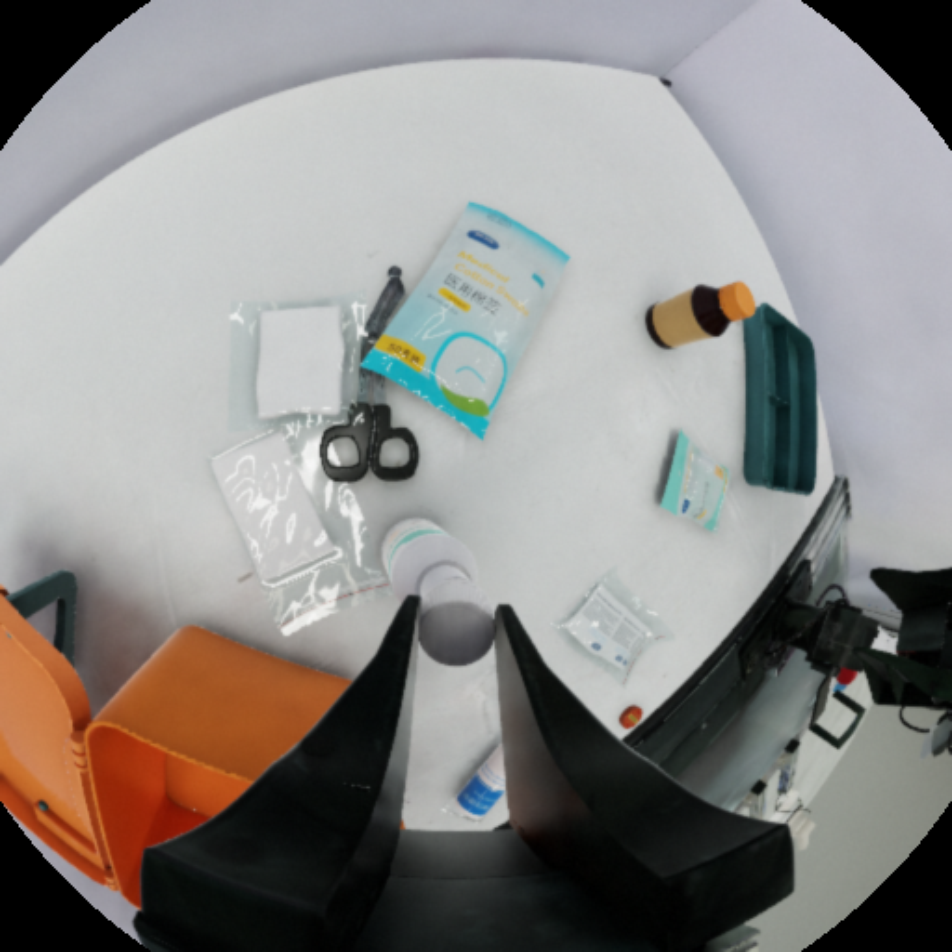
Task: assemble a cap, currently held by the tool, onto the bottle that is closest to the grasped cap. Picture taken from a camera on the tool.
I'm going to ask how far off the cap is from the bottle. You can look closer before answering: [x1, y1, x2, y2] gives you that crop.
[360, 510, 550, 700]
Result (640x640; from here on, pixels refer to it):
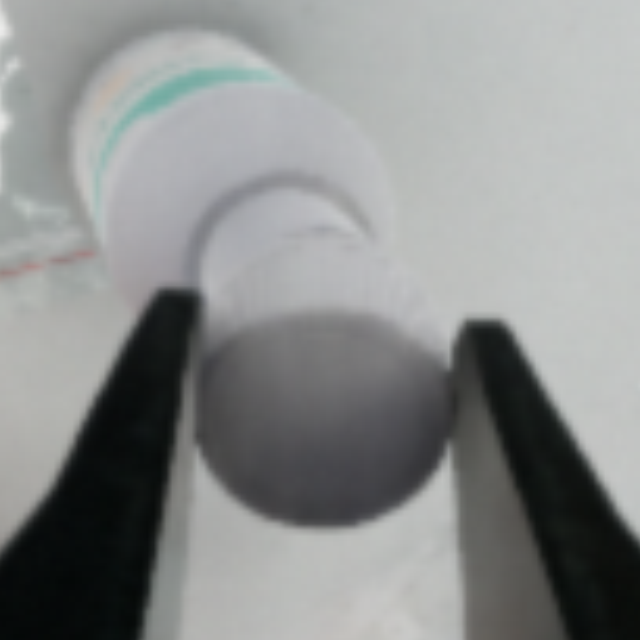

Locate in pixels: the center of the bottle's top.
(317, 312)

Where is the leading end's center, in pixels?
(320, 346)

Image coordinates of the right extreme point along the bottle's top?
(403, 302)

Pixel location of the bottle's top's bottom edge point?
(318, 393)

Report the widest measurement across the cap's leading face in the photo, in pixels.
241

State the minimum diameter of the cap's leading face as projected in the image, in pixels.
215

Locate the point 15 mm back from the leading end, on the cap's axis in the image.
(323, 402)

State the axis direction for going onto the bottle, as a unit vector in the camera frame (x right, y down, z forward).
[-0.32, -0.05, 0.95]

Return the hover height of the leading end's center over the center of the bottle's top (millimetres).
14.9

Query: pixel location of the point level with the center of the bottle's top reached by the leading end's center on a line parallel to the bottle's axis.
(288, 304)

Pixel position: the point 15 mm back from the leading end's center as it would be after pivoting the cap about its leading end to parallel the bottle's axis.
(358, 396)

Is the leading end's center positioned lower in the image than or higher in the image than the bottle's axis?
Higher

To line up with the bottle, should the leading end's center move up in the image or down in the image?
Down

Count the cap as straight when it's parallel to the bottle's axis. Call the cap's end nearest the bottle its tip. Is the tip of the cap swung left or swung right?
It's swung right.

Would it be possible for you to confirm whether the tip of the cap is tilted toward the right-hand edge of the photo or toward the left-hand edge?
It is tilted toward the right-hand edge.
